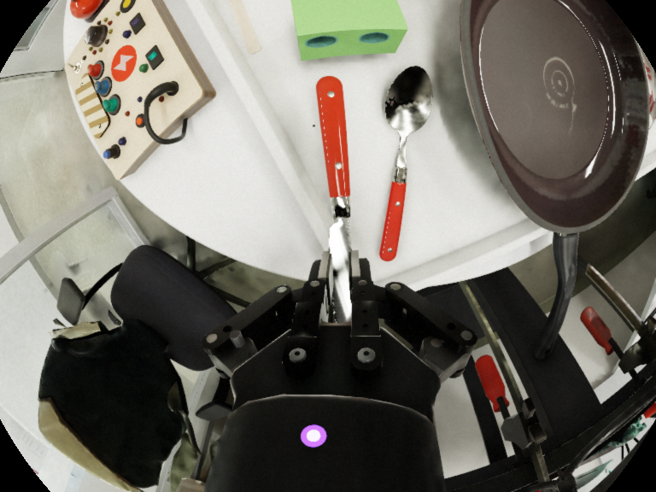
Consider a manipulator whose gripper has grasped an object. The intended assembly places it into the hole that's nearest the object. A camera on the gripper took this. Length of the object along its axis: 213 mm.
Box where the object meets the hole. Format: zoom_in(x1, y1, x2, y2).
zoom_in(250, 10, 410, 170)
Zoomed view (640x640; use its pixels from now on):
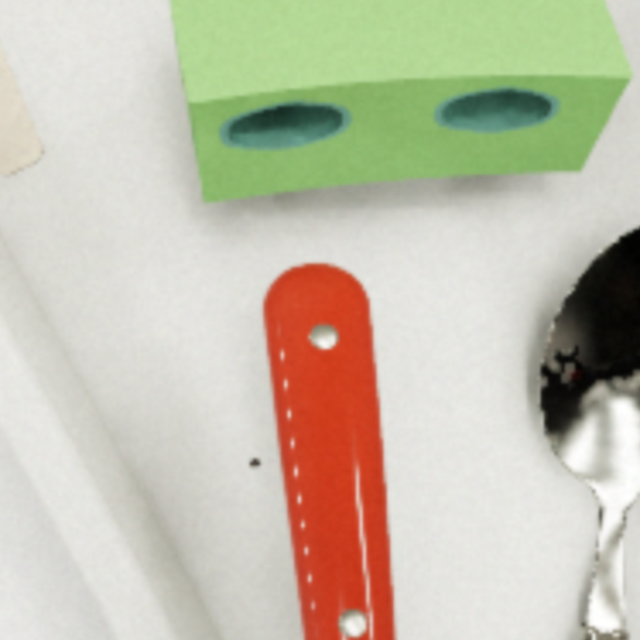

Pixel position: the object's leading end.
(311, 265)

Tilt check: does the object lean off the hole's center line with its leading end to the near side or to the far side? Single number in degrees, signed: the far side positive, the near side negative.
-1.0

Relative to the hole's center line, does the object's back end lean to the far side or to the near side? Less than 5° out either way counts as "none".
none

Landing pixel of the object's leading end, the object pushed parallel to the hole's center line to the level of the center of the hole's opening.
(290, 161)

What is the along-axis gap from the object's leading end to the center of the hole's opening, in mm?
24 mm

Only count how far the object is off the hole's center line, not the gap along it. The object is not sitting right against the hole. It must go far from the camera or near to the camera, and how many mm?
Near to the camera, by 12 mm.

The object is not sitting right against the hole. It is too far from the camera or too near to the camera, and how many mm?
Too far from the camera, by 12 mm.

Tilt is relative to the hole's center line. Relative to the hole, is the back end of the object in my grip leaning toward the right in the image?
No

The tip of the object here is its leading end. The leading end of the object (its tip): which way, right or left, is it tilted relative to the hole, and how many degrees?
Right, 4.5°

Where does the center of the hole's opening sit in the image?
(285, 126)

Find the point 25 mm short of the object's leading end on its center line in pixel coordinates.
(325, 391)
